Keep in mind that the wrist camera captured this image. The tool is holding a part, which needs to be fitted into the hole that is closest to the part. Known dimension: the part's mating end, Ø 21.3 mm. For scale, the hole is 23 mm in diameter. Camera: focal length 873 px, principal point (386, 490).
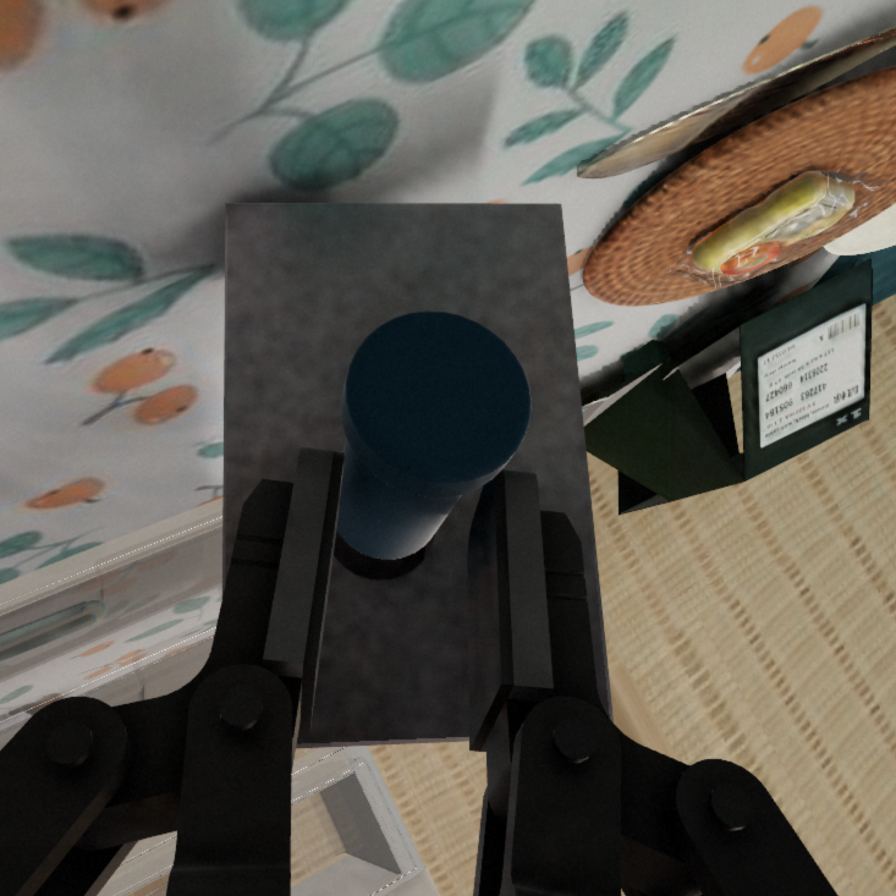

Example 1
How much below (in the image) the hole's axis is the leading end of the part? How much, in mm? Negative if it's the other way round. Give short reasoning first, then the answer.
Leading end at (385, 505), hole at (380, 524)
Gap along the axis ≈ 15.1 mm
Pushed straight in, it lands at (380, 523)
Its miss has a component of 1.5 px up in the image
Scale that way ≈ 4.73 px/mm
Offset = 1.5 / 4.73 = 0.3 mm
Answer: -0.3

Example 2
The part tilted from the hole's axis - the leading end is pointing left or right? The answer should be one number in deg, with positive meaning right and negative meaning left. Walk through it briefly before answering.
Leading end at (385, 505)
30 mm back along its center line: (416, 442)
If it were straight, that would be at (397, 460)
The difference has a component of 19.6 px right
At about 6.33 px/mm, that's 19.6 / 6.33 = 3.1 mm
Its back end leans asin(3.1 / 30) = 6° that way, so its leading end points left
Answer: -6

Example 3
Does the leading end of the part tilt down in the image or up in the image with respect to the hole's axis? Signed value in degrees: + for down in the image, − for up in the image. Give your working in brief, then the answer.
Leading end at (385, 505)
30 mm back along its center line: (416, 442)
If it were straight, that would be at (397, 460)
The difference has a component of 19.6 px up in the image
At about 6.07 px/mm, that's 19.6 / 6.07 = 3.2 mm
Its back end leans asin(3.2 / 30) = 6° that way, so its leading end points down in the image
Answer: 6

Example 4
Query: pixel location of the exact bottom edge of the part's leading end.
(386, 560)

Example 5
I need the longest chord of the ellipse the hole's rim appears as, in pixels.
112

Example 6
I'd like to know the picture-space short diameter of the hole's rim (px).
108

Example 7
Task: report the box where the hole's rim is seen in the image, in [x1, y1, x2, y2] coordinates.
[324, 471, 435, 579]

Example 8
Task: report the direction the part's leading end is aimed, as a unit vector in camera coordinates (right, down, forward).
[-0.17, 0.35, 0.92]

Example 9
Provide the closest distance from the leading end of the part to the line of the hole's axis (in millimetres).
0.3
